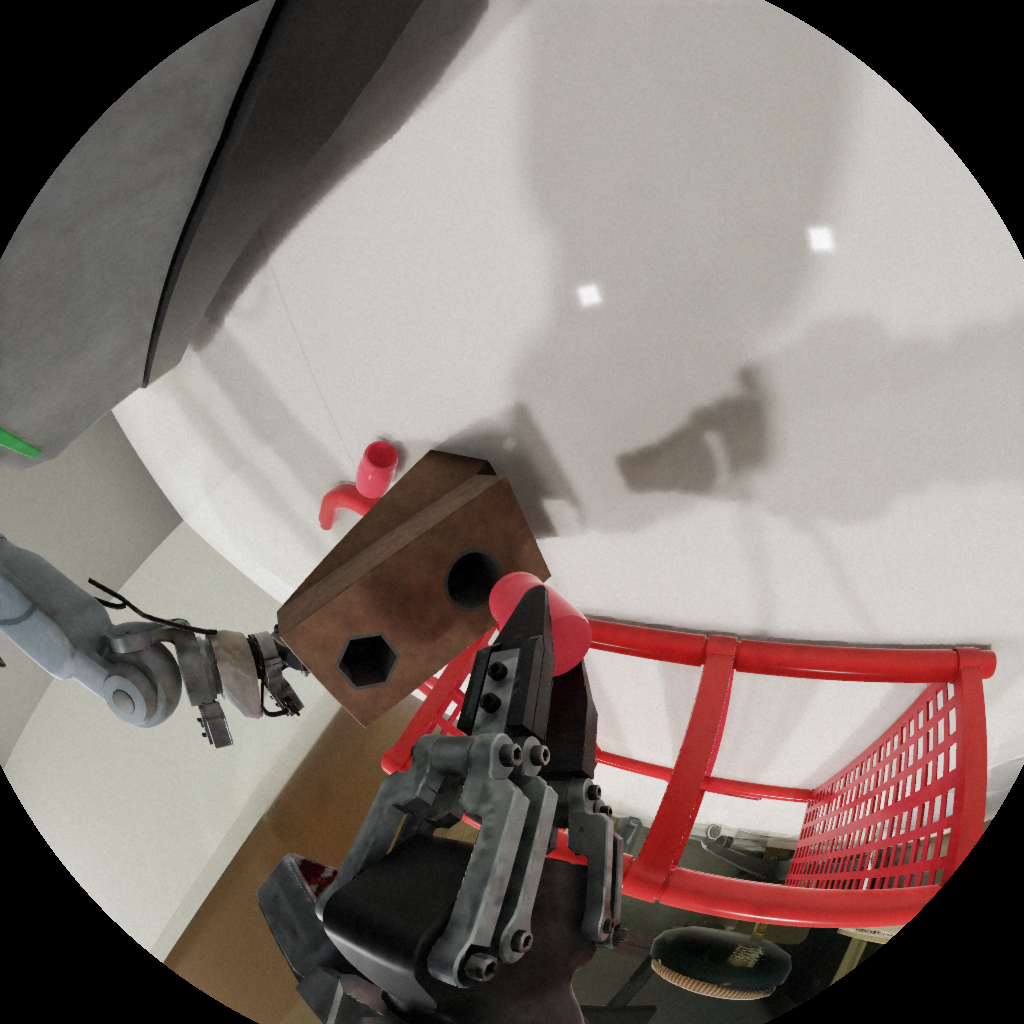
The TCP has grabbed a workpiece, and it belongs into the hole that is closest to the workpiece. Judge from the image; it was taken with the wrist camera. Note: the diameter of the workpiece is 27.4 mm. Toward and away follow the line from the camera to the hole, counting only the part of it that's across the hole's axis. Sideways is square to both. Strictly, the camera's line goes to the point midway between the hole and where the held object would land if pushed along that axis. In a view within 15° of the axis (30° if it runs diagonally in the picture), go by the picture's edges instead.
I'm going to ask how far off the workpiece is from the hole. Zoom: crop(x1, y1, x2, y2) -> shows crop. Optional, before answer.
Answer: crop(410, 460, 660, 710)
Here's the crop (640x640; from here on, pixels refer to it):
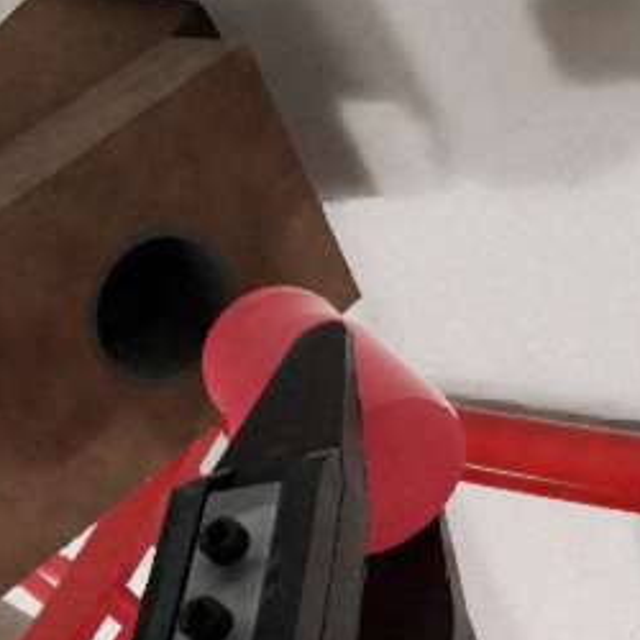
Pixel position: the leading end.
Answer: [268, 349]
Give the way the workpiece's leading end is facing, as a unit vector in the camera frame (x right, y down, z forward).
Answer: [-0.38, -0.26, 0.88]
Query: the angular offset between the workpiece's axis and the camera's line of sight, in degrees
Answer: 36 degrees
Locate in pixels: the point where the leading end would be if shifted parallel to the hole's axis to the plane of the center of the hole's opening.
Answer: [167, 300]
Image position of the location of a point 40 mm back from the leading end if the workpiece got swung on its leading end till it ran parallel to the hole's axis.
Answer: [435, 427]
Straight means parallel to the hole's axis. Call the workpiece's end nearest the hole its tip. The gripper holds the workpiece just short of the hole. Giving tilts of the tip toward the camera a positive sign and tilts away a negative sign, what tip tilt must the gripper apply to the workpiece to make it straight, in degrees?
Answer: +5°
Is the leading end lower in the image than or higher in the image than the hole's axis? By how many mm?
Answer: Higher, 1.9 mm
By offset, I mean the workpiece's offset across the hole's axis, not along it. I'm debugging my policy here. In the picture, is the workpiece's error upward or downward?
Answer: Upward
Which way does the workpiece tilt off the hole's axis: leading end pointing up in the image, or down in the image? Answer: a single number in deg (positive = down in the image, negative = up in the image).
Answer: -14
